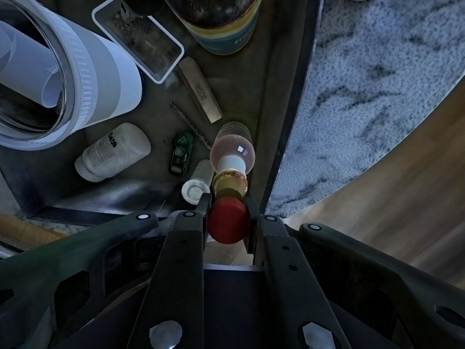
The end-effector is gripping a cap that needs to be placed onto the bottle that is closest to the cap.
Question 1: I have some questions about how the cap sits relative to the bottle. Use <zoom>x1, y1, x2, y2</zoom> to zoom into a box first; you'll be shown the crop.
<zoom>190, 160, 290, 260</zoom>
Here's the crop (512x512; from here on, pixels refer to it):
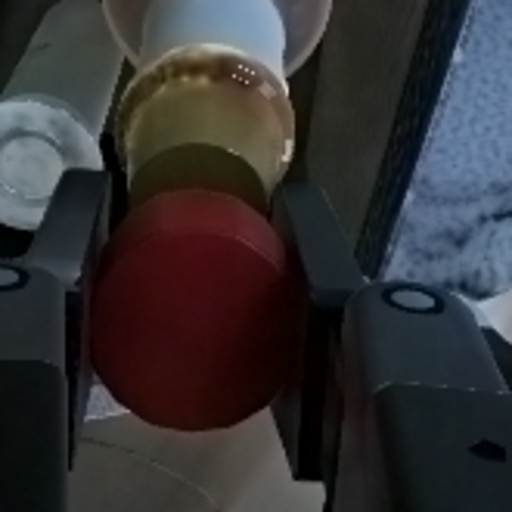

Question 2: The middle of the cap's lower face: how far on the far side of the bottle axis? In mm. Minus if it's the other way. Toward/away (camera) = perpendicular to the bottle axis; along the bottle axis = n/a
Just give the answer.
5.9

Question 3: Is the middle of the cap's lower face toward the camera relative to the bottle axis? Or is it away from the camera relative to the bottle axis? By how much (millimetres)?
5.9 mm away

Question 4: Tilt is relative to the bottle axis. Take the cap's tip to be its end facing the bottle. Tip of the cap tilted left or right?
Left

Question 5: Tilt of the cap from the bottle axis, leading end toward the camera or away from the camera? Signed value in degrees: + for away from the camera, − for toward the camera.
13

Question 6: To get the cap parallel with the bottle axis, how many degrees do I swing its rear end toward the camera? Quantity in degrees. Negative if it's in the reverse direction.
-13
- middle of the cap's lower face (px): (194, 279)
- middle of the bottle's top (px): (197, 204)
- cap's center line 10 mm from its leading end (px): (194, 315)
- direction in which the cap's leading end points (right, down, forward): [-0.03, -0.20, 0.98]
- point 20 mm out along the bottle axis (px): (188, 301)
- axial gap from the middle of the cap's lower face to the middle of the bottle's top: 7.9 mm
